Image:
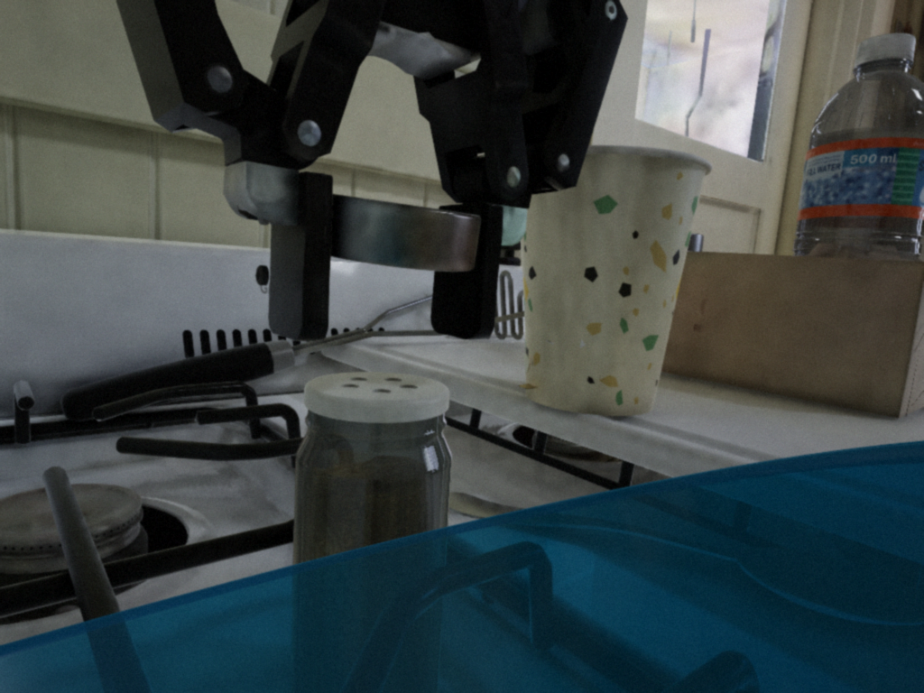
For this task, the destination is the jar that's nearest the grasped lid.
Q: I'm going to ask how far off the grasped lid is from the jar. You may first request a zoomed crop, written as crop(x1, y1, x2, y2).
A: crop(260, 170, 560, 470)
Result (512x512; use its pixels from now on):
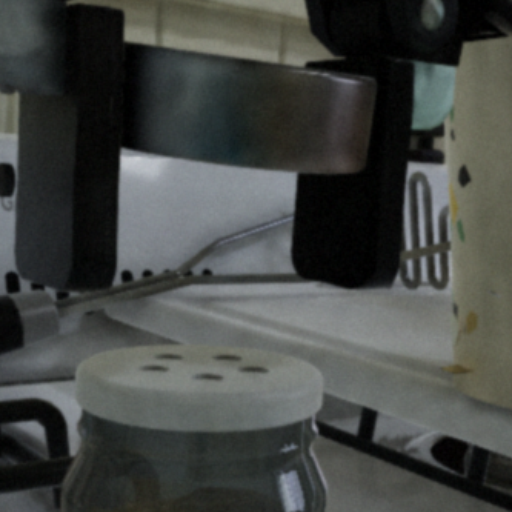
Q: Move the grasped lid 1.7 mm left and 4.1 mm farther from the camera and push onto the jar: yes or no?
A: No. Swing the grasped lid's upper end 4 degrees left and 6 degrees farther from the camera, pivoting on its bottom. Then make that move, and slide it straight on.
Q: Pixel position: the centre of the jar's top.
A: (202, 365)
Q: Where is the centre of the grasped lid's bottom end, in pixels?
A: (223, 150)
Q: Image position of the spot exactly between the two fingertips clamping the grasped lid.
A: (215, 293)
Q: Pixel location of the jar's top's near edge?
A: (200, 394)
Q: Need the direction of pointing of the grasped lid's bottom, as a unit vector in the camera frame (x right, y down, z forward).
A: [-0.14, 0.97, 0.22]
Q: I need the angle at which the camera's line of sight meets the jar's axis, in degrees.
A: 78
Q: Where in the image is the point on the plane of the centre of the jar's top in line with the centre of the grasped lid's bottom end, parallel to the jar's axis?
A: (212, 371)
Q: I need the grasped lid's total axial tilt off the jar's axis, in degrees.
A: 7
